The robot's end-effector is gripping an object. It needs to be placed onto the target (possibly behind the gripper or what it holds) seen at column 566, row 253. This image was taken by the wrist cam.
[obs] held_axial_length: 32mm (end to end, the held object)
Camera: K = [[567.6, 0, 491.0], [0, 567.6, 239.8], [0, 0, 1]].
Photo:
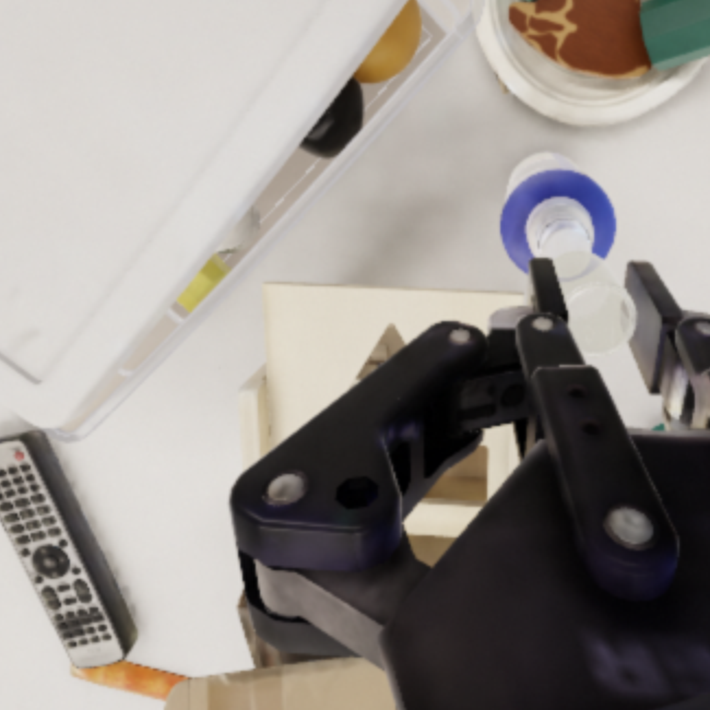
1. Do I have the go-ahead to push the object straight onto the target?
No. Tilt the object's back end 3.4 degrees to the left, pivoting on its leading end. Move the object 8.3 mm toward the viewer. Then guide it straight on.
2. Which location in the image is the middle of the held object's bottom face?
[577, 285]
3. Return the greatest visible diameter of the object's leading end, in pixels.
73 px
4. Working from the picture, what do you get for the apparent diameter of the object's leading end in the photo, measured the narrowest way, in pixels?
69 px
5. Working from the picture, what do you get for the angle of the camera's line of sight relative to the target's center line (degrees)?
14.5 degrees
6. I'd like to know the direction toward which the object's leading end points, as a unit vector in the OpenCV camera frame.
[-0.02, -0.22, 0.97]
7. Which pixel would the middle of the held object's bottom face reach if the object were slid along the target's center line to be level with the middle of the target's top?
[573, 275]
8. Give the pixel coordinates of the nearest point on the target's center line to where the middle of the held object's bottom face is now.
[569, 262]
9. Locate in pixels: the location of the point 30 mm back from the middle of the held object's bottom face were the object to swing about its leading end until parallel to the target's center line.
[588, 317]
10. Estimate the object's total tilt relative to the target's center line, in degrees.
3.8 degrees
